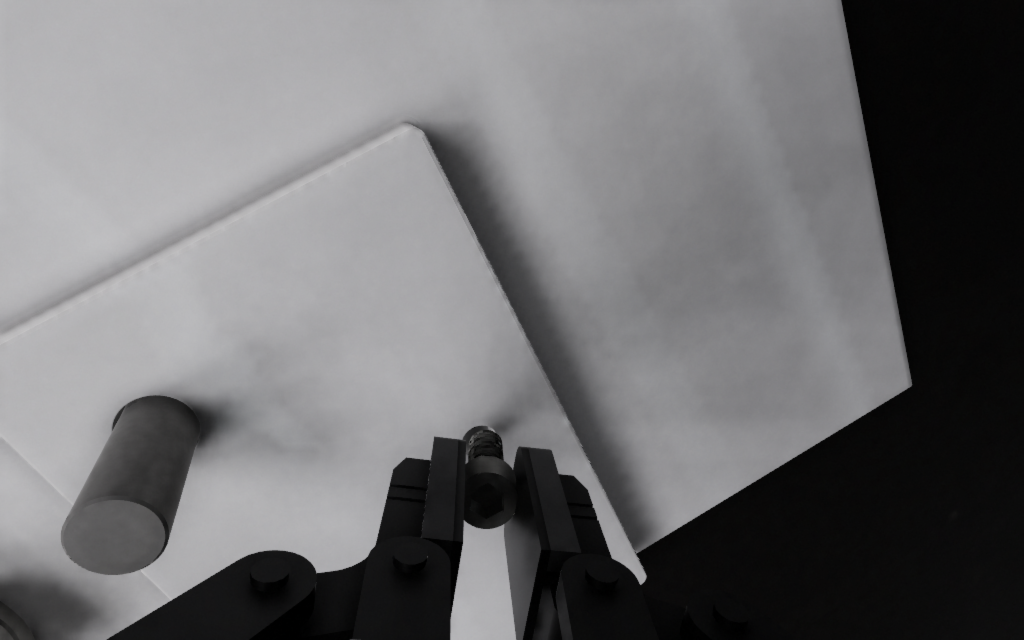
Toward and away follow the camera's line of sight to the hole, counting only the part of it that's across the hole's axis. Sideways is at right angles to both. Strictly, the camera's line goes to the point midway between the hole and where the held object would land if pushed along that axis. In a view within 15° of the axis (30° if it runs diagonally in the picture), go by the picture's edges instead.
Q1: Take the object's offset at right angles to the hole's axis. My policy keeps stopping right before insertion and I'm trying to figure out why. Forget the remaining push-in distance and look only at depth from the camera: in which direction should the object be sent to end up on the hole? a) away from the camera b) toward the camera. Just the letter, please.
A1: a
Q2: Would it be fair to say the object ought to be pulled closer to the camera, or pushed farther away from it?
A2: pushed
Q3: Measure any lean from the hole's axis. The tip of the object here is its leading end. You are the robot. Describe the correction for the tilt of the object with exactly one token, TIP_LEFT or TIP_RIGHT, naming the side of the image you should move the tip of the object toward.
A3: TIP_LEFT
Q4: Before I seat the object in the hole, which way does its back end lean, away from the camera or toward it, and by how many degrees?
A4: Toward the camera, by 13 degrees.
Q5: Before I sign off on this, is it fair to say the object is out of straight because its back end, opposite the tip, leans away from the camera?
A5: No
